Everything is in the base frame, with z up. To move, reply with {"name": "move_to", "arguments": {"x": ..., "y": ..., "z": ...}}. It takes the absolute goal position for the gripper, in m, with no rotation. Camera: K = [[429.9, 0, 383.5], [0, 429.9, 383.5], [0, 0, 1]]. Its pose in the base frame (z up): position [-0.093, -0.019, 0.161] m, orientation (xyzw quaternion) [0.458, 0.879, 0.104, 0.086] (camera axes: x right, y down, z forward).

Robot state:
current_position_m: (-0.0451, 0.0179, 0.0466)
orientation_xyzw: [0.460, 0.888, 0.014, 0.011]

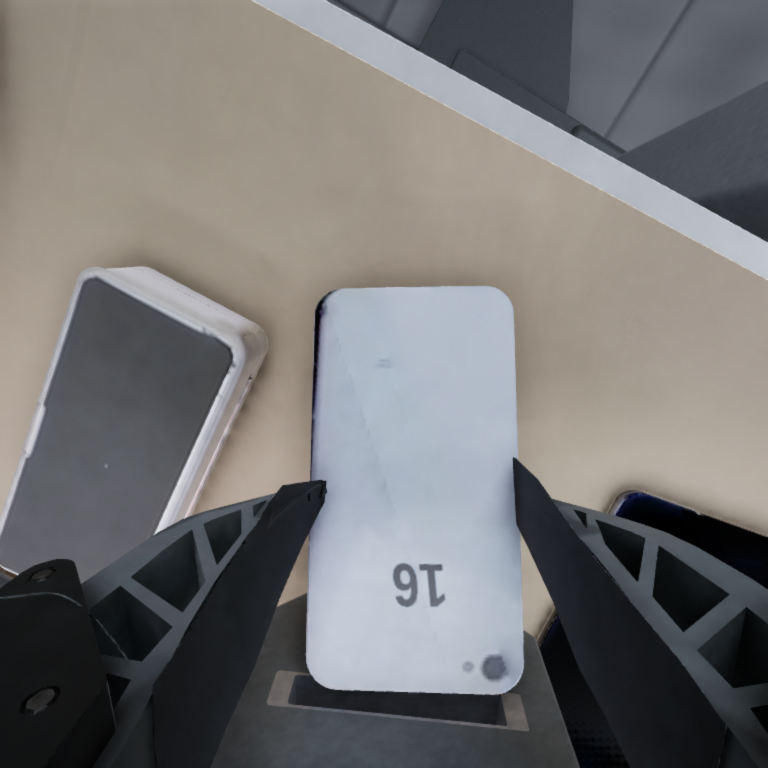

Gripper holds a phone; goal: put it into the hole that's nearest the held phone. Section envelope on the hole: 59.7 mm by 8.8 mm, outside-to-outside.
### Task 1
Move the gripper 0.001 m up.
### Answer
{"name": "move_to", "arguments": {"x": -0.0451, "y": 0.0179, "z": 0.0476}}
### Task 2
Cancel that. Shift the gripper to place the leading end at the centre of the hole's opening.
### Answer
{"name": "move_to", "arguments": {"x": -0.0381, "y": 0.0173, "z": 0.0465}}
